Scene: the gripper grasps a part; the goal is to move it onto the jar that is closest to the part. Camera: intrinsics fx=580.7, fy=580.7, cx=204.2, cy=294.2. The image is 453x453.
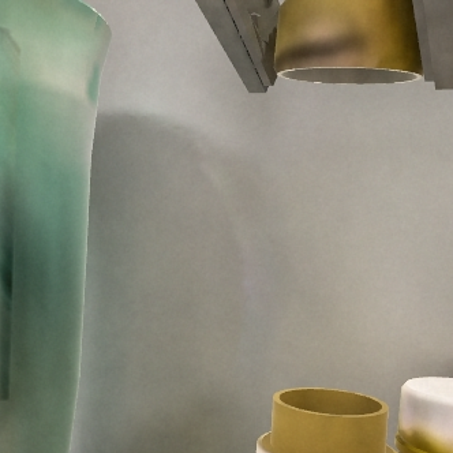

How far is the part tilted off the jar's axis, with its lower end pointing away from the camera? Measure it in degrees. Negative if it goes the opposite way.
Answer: +10
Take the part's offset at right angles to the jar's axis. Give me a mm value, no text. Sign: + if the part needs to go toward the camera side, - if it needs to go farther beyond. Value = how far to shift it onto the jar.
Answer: -6
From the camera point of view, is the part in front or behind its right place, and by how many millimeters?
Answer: In front, 6 mm
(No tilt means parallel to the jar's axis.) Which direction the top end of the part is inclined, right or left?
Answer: It is inclined to the right.
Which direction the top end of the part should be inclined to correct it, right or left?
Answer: It should be inclined to the left.
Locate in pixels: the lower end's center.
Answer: (347, 76)
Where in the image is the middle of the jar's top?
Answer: (329, 401)
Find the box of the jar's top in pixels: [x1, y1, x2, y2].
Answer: [272, 387, 389, 417]
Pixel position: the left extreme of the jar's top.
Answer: (272, 395)
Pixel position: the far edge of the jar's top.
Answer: (330, 388)
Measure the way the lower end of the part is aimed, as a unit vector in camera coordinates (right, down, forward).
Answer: [-0.04, 0.97, 0.25]
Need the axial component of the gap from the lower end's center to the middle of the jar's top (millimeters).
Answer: 72 mm
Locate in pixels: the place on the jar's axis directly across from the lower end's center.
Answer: (349, 84)
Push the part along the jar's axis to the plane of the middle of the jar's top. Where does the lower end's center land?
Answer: (327, 406)
